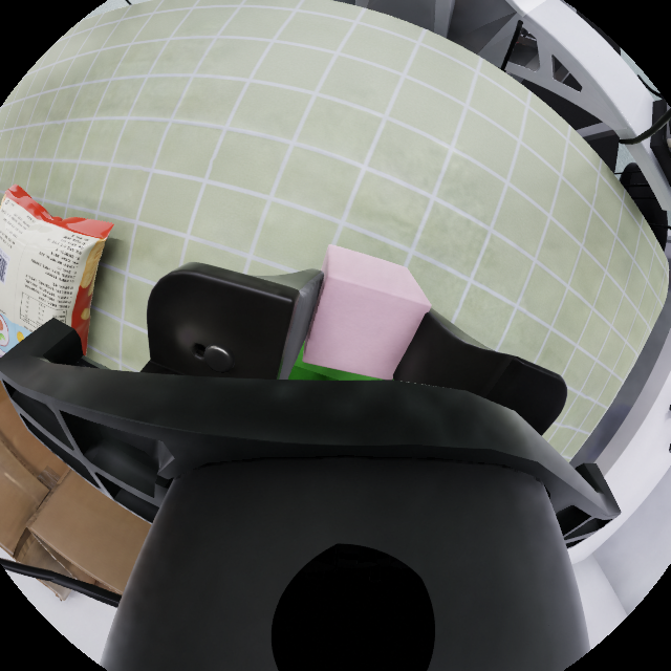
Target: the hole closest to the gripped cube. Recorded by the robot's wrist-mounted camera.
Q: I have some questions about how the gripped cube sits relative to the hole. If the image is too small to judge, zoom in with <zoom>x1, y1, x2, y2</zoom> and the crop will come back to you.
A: <zoom>210, 250, 460, 500</zoom>
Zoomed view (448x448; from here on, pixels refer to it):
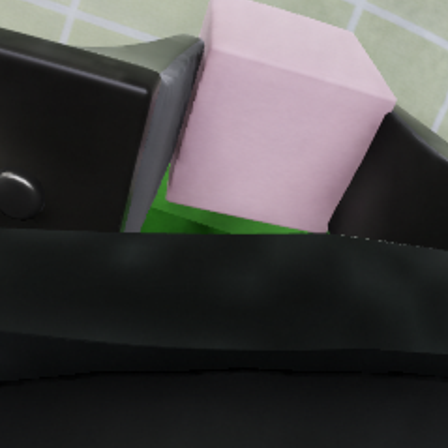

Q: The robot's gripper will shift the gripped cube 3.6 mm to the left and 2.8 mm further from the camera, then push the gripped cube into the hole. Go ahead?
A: No. Tilt the gripped cube's back end 15° further from the camera, pivoting on its leading end. Twist it 5° clockwise, as seen from its back end. Then make that move, and push it straight in.

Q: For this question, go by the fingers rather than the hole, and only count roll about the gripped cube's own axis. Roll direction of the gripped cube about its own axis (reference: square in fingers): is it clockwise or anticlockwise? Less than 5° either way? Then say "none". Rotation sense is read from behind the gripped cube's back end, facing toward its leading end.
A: anticlockwise

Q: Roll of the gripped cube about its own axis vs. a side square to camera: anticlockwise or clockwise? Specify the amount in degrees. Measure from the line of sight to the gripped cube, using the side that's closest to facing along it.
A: anticlockwise, 15°

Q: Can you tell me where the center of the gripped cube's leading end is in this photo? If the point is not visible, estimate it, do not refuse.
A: [244, 170]

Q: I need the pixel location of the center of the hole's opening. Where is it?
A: [193, 253]

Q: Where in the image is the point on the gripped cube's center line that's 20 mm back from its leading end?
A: [273, 97]

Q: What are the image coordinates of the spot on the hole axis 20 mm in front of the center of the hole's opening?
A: [221, 186]

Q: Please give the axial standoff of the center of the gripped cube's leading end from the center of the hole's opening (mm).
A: 27.0 mm

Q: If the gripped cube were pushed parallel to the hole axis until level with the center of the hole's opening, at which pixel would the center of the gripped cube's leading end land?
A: [204, 264]
